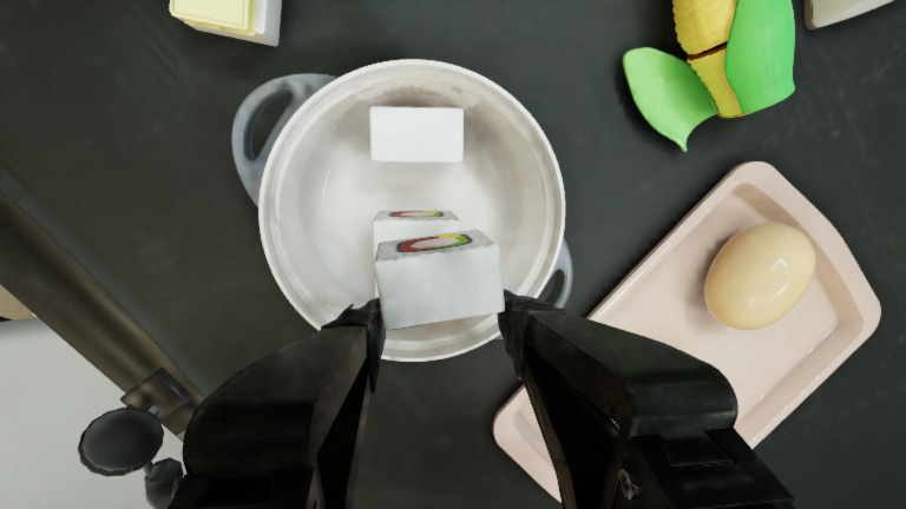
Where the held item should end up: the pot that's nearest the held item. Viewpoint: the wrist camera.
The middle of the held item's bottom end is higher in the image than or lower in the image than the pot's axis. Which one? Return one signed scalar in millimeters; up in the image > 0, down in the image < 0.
-13.8
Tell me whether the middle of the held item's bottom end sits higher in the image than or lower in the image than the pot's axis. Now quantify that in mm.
lower, 13.8 mm
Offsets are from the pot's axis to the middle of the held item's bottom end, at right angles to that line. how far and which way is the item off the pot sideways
4.6 mm right
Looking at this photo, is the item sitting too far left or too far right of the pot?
It's sitting too far right.
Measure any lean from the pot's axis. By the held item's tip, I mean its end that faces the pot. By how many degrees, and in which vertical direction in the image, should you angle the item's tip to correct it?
2° up
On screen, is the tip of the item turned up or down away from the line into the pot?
down
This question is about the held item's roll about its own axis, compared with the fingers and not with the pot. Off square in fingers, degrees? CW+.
-7°
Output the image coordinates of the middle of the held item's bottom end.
(432, 261)
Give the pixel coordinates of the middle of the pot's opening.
(419, 223)
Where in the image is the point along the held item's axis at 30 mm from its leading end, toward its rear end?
(439, 282)
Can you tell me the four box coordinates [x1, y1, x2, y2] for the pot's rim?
[263, 65, 561, 357]
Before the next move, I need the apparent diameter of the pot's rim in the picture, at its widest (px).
298 px
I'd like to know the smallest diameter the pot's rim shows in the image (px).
292 px
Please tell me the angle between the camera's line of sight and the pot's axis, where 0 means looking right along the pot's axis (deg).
10°
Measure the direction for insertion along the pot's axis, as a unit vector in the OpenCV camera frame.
[-0.13, -0.24, 0.96]
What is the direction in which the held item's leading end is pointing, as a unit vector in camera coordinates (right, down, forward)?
[-0.12, -0.20, 0.97]
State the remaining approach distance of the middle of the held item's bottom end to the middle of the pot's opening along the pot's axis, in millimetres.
Can't tell exactly from nearly end-on: about 0 to 13 mm. A look from the side would help.
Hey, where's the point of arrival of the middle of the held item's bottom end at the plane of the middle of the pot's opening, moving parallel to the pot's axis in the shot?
(431, 257)
